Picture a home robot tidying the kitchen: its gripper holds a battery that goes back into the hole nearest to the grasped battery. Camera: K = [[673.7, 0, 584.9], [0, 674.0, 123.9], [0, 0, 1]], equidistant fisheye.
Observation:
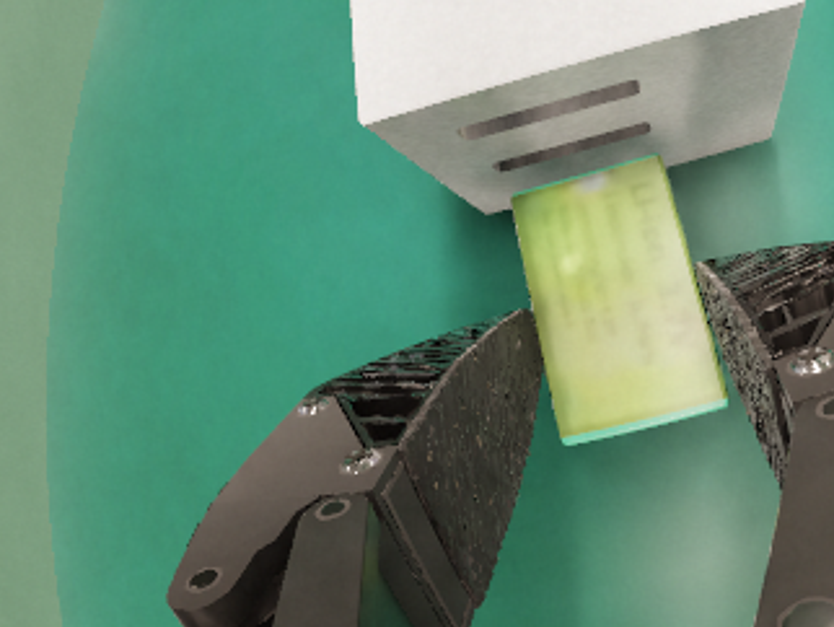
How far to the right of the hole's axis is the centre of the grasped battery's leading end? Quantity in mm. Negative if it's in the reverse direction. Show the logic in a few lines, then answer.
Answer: Leading end at [585, 176], hole at [571, 148]
Gap along the axis ≈ 7.3 mm
Pushed straight in, it lands at [578, 146]
Its miss has a component of 7.4 px to the right
Scale that way ≈ 4.43 px/mm
Offset = 7.4 / 4.43 = 1.7 mm
Final answer: 1.7

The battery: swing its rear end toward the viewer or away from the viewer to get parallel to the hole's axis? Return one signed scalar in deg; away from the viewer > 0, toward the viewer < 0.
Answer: 4

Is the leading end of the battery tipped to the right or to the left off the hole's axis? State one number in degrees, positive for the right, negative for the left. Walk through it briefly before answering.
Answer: Leading end at [585, 176]
50 mm back along its center line: [639, 399]
If it were straight, that would be at [638, 399]
The difference has a component of 1.7 px to the right
At about 4.91 px/mm, that's 1.7 / 4.91 = 0.3 mm
Its rear end leans asin(0.3 / 50) = 0° that way
Final answer: 0
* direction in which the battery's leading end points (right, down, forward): [-0.22, -0.88, 0.43]
